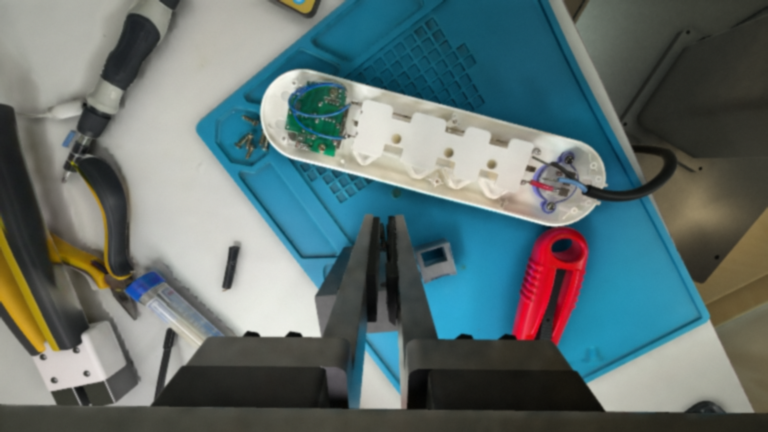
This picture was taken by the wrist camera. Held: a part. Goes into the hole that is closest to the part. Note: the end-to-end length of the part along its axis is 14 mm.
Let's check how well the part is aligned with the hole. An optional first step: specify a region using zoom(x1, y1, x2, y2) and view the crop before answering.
zoom(340, 210, 450, 320)
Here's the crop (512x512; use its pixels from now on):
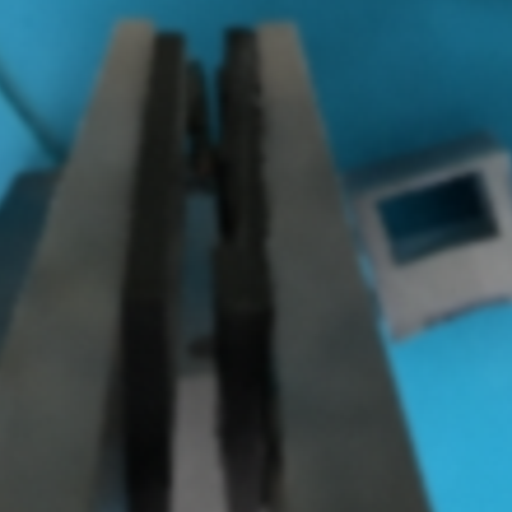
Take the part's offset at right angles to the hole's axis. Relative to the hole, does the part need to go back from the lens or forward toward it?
Forward toward the lens, 1.9 mm.
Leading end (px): (206, 193)
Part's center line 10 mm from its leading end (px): (196, 99)
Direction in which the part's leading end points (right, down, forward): [0.11, 0.98, 0.19]
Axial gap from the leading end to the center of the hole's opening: 15.8 mm
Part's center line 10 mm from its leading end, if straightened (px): (195, 99)
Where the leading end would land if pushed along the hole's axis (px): (223, 337)
